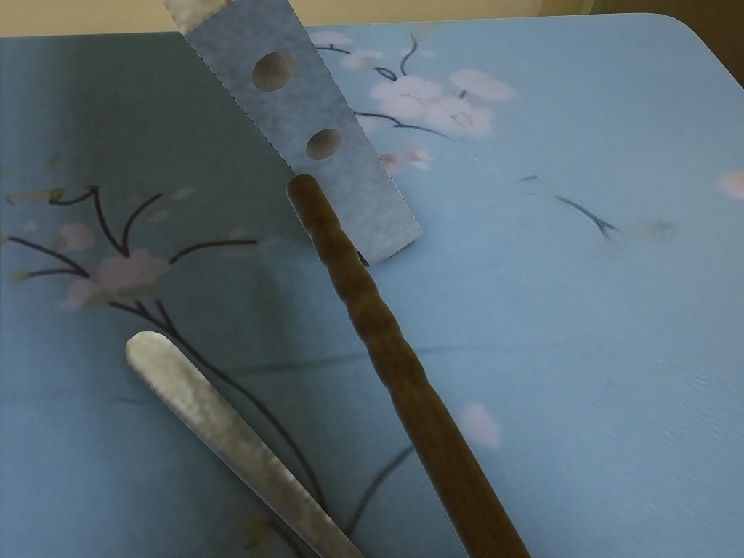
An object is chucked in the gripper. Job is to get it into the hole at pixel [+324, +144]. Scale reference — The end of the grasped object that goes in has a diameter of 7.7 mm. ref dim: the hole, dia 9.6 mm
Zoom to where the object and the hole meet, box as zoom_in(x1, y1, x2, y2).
zoom_in(180, 100, 380, 300)
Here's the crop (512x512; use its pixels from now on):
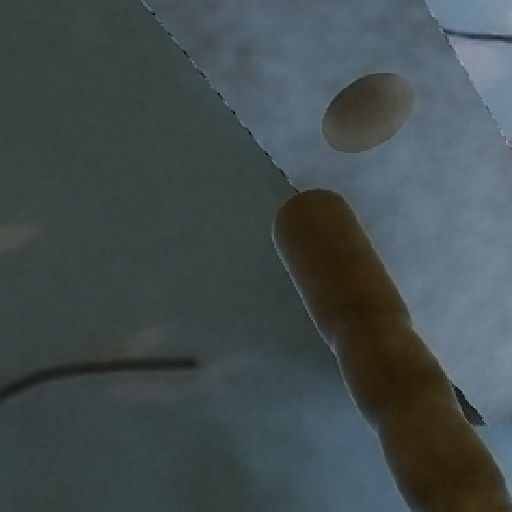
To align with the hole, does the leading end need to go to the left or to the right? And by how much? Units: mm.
Right, 10 mm
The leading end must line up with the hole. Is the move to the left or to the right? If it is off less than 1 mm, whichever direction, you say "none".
Right
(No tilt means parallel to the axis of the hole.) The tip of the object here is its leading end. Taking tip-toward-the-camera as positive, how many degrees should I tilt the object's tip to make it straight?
13 degrees
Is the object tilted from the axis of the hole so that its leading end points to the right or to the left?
Right
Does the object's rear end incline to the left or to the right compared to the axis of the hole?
Left
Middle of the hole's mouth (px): (368, 113)
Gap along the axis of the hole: 9 mm
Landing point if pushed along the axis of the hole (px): (270, 155)
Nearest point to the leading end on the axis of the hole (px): (410, 175)
